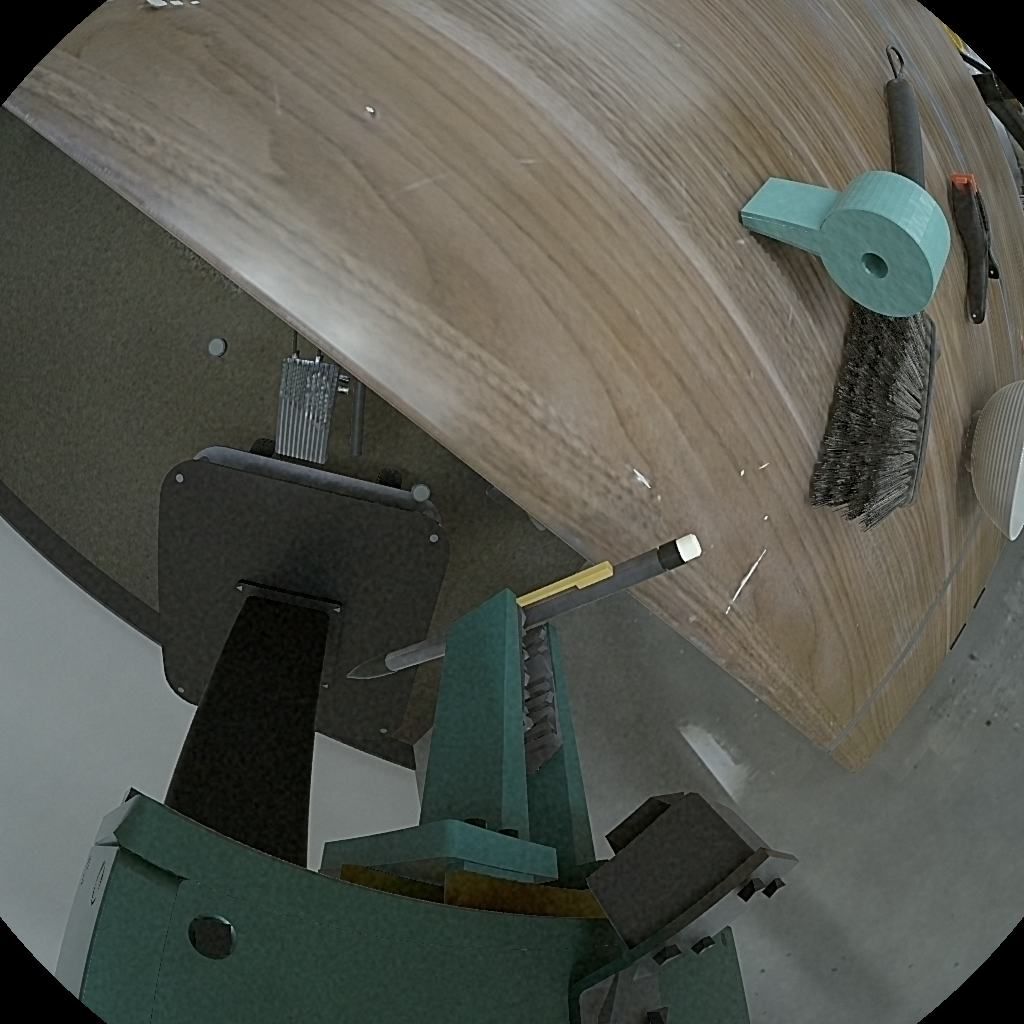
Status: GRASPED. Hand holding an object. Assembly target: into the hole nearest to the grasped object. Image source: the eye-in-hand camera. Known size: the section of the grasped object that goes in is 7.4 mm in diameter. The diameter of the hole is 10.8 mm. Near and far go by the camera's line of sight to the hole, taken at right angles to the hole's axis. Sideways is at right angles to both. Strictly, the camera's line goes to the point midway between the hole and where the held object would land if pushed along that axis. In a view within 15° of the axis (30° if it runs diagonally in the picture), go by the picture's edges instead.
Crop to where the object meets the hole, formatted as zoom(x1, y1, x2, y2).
zoom(494, 230, 1024, 760)
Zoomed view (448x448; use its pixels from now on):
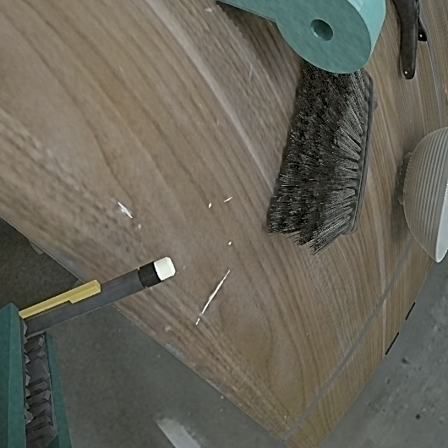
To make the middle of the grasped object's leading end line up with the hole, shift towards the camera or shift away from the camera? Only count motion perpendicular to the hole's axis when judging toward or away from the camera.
Towards
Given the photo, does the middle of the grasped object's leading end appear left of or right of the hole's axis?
Right
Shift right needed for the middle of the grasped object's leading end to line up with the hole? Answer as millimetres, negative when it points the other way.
-1.9
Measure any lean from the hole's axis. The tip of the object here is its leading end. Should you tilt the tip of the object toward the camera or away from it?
away
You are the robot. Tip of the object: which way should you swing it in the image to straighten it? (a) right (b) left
b
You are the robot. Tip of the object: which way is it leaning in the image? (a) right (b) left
a
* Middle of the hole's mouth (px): (321, 30)
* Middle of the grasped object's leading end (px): (172, 264)
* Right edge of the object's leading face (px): (176, 273)
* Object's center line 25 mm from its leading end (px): (103, 294)
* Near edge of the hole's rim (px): (325, 22)
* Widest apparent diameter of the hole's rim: 27 px
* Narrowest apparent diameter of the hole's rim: 17 px
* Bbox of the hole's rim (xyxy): [310, 19, 333, 40]
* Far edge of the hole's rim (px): (317, 37)
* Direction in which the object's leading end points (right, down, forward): [0.79, -0.42, -0.44]
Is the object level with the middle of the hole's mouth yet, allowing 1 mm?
No
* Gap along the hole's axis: 116.9 mm
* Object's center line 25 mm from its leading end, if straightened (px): (120, 325)
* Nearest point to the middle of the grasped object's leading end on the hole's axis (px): (168, 260)
